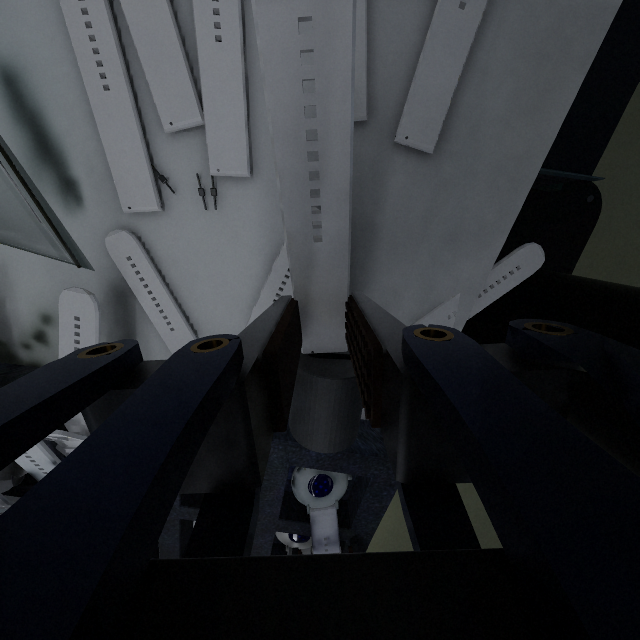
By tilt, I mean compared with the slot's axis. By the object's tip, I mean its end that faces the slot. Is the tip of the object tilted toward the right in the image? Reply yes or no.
yes

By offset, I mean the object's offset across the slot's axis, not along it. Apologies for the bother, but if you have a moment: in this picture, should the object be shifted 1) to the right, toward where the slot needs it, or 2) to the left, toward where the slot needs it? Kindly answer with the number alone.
1

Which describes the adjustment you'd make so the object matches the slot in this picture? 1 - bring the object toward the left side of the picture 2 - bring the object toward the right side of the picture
2

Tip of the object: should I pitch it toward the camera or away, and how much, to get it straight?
Toward, 20.2°

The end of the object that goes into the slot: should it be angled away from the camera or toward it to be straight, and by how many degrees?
Toward the camera, 20.2°

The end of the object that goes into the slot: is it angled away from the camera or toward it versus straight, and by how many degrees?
Away from the camera, 20.2°
